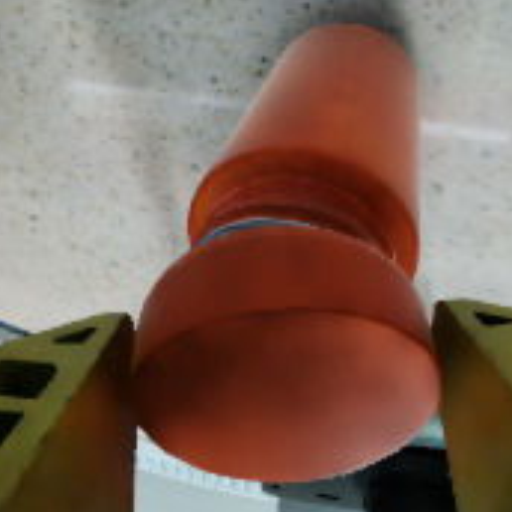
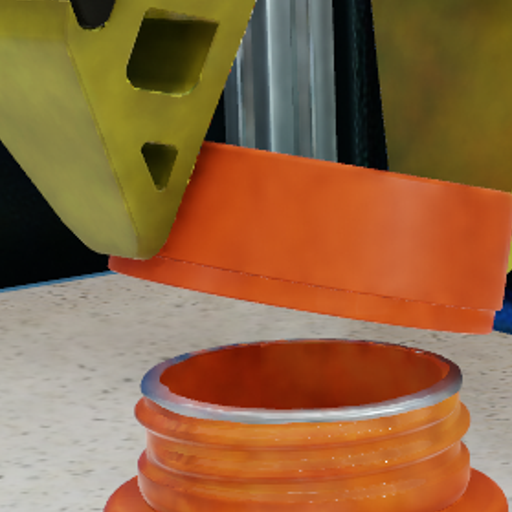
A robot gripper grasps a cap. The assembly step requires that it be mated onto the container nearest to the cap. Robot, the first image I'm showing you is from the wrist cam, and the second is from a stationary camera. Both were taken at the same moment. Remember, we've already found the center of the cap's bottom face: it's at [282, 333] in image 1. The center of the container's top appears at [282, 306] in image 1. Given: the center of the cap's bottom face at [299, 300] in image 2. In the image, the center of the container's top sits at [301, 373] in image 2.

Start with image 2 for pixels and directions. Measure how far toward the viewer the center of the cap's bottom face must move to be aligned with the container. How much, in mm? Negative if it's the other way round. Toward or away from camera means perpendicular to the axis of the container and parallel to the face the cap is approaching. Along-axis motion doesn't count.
3
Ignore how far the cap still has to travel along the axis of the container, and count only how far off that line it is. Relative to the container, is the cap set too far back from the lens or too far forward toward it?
Too far back from the lens, 3 mm.
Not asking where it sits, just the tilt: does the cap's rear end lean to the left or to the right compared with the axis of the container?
Right
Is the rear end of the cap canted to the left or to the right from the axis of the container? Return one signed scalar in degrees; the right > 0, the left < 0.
11
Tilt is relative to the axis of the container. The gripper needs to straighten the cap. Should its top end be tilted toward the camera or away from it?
toward
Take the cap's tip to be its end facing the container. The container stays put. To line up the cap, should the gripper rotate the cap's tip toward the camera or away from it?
Rotate the tip 9° away from the camera.
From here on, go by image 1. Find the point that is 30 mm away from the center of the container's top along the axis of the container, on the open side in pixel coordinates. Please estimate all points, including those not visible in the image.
[243, 434]
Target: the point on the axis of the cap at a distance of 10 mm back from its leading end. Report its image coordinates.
[284, 376]
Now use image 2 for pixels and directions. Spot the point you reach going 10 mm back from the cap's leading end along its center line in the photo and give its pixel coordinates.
[312, 223]
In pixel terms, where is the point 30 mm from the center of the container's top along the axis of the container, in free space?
[294, 142]
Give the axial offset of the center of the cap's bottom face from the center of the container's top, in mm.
9
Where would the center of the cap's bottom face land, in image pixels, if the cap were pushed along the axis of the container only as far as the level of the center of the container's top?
[301, 367]
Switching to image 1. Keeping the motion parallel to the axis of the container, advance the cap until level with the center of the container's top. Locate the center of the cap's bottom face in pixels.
[291, 299]
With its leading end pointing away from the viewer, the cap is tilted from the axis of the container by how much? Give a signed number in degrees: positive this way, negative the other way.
3
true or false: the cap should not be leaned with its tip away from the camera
true
